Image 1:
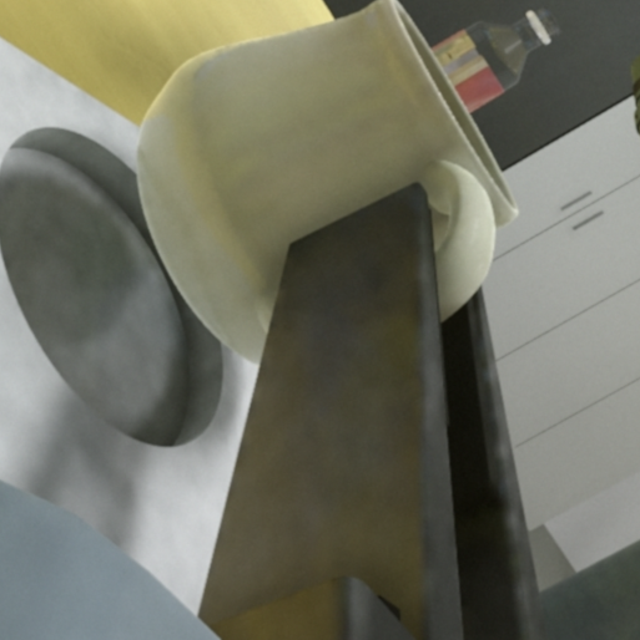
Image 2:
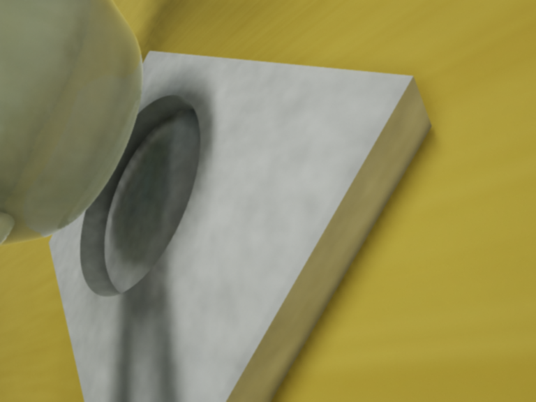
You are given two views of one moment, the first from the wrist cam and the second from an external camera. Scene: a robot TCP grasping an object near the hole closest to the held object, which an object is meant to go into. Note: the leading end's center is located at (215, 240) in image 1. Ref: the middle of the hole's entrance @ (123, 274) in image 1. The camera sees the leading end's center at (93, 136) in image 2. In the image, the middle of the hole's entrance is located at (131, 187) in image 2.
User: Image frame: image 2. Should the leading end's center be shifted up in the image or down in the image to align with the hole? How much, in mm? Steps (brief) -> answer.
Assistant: Leading end at (93, 136), hole at (131, 187)
Gap along the axis ≈ 19.5 mm
Pushed straight in, it lands at (143, 158)
Its miss has a component of 31.8 px up in the image
Scale that way ≈ 2.48 px/mm
Offset = 31.8 / 2.48 = 12.8 mm
So: down, 12.8 mm
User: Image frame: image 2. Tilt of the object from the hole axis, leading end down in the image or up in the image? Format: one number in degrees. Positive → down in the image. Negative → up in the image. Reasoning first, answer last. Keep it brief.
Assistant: Leading end at (93, 136)
20 mm back along its center line: (23, 106)
If it were straight, that would be at (23, 105)
The difference has a component of 1.3 px down in the image
At about 3.29 px/mm, that's 1.3 / 3.29 = 0.4 mm
Its tail end leans asin(0.4 / 20) = 1° that way, so its leading end points up in the image
So: -1
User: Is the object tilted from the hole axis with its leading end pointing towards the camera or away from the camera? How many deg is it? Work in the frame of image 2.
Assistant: away, 2°
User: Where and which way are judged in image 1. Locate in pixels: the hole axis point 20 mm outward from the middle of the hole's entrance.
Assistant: (191, 233)
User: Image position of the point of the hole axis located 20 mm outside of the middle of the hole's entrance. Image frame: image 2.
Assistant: (76, 168)
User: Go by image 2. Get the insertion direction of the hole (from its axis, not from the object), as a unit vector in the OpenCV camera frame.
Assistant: [0.61, 0.30, 0.74]
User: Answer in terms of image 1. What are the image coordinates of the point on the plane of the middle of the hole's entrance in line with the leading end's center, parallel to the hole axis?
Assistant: (152, 277)
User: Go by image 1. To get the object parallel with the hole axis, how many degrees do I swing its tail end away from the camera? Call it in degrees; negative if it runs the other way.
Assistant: +2
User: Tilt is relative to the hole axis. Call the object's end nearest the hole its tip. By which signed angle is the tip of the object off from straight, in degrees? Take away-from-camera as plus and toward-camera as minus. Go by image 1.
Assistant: +2°
